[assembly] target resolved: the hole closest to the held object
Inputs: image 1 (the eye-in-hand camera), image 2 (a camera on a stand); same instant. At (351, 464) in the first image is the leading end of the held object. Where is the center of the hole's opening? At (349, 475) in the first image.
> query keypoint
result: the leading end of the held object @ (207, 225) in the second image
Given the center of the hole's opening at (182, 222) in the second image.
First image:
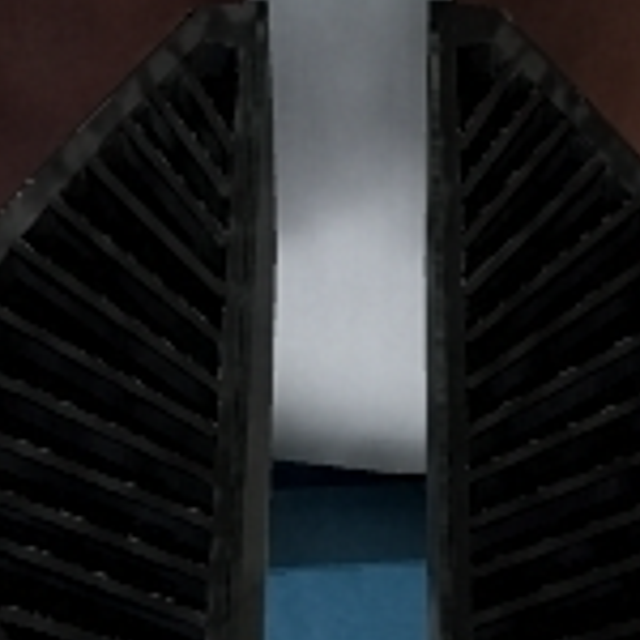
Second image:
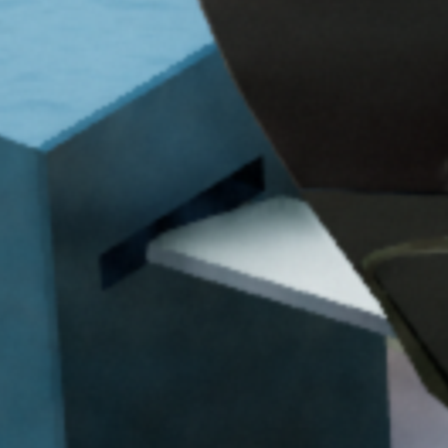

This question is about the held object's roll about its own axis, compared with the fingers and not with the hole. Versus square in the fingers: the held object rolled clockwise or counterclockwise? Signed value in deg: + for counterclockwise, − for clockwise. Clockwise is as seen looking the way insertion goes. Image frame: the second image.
-6

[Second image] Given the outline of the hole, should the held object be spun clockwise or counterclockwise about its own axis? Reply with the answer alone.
counterclockwise

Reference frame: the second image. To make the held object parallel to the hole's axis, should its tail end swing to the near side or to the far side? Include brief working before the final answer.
If it were straight, the held object would be seen about 54° from end-on
It's seen about 58° from end-on
Its tail end leans 58 - 54 = 4° to the far side, so its leading end points to the near side
Answer: near side
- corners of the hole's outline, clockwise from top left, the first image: (262, 468), (431, 460), (435, 481), (264, 489)
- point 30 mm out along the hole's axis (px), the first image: (375, 227)
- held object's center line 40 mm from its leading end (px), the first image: (350, 111)
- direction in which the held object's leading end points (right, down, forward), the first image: [-0.01, 0.66, 0.75]
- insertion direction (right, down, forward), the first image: [-0.08, 0.66, 0.74]
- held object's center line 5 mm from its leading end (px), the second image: (275, 245)
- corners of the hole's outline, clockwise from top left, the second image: (99, 255), (262, 154), (264, 190), (101, 292)
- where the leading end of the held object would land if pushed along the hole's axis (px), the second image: (182, 216)
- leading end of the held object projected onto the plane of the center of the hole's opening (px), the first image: (349, 478)
